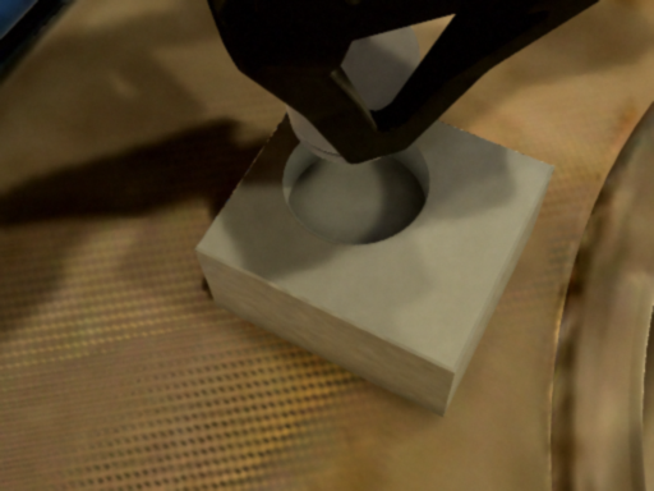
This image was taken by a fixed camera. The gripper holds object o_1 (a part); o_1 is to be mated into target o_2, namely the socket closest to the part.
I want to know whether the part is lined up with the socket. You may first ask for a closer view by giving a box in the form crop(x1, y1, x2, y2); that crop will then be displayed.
crop(170, 0, 520, 350)
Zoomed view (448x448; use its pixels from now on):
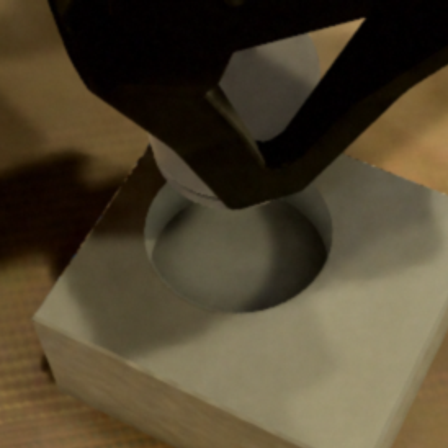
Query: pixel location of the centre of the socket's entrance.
(238, 230)
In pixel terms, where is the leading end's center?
(235, 137)
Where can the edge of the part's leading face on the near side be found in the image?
(237, 210)
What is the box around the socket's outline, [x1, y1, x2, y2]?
[144, 153, 332, 313]
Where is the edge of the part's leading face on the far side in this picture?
(233, 69)
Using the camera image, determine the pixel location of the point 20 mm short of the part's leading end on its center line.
(227, 72)
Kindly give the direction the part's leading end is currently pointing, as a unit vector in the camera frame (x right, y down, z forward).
[0.09, 0.40, 0.91]
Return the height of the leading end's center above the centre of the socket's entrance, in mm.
10.6 mm
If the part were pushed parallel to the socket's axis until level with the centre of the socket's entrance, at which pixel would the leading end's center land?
(235, 171)
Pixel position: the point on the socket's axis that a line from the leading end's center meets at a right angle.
(237, 198)
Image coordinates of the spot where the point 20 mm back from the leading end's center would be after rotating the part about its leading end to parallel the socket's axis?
(233, 65)
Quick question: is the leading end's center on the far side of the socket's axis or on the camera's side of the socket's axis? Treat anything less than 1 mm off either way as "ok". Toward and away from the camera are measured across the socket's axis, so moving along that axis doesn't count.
far side
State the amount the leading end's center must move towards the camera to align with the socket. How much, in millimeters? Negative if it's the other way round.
13.5
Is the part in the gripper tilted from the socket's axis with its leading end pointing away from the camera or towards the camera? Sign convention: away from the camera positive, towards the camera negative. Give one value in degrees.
4
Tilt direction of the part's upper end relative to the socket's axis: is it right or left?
left
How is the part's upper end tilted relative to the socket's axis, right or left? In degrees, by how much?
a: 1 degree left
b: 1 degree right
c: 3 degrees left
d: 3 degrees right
c
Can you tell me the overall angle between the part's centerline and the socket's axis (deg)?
5 degrees
